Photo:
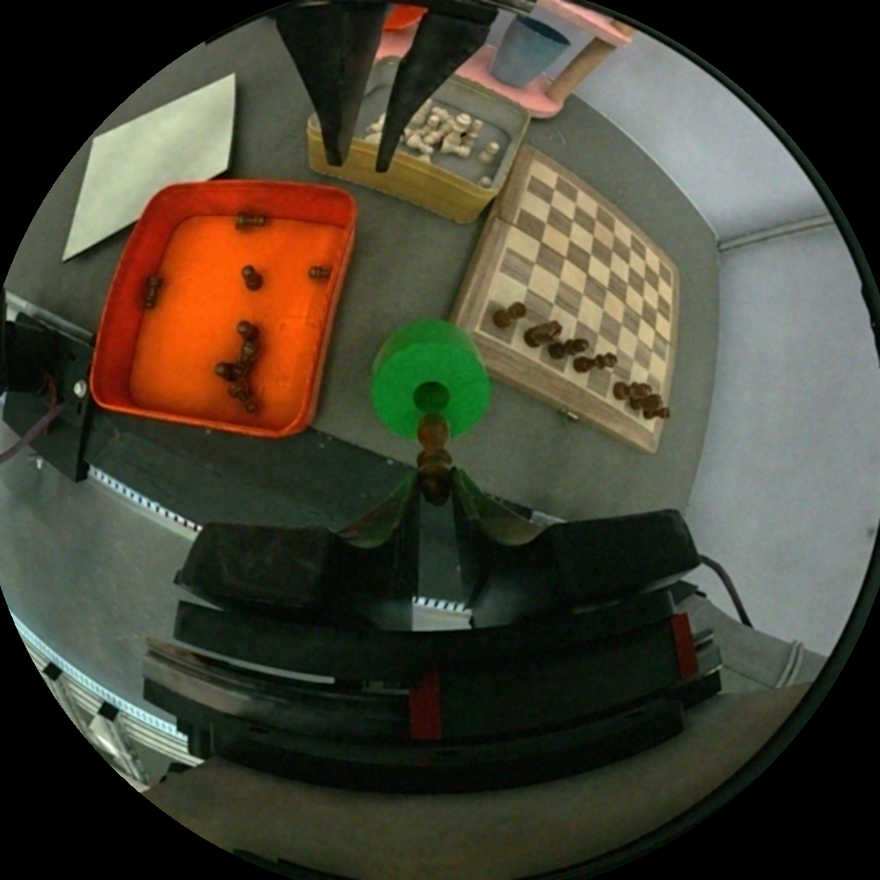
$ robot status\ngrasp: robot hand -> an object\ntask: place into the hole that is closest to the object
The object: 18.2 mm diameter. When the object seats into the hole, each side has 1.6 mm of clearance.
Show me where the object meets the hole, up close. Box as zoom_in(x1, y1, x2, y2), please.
zoom_in(340, 360, 520, 540)
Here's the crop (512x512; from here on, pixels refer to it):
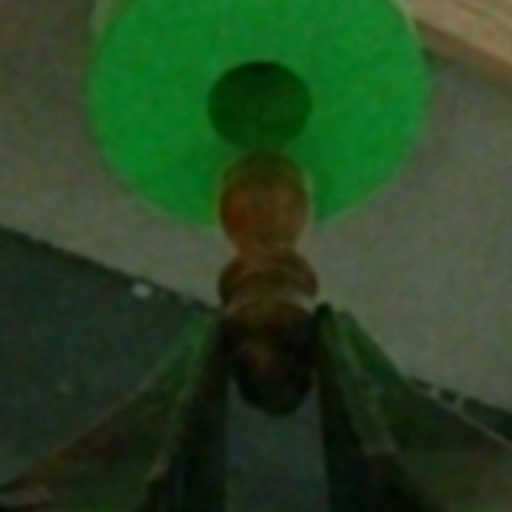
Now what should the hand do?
Swing the object's back end 4° farther from the camera, pivoting on its leading end. Shift the object 9 mm closer to the camera. Then slide it straight in.
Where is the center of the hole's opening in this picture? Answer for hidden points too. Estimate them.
(259, 106)
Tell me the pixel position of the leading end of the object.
(263, 187)
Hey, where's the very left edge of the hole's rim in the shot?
(206, 110)
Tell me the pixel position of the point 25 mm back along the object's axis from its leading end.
(267, 269)
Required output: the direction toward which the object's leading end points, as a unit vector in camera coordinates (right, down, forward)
[-0.04, -0.60, 0.80]
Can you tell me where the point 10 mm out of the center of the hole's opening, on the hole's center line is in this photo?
(261, 135)
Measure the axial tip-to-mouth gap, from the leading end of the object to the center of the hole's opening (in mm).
15
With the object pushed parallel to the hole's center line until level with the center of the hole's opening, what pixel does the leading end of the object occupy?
(260, 141)
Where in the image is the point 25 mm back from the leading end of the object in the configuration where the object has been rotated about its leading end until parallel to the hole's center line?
(269, 277)
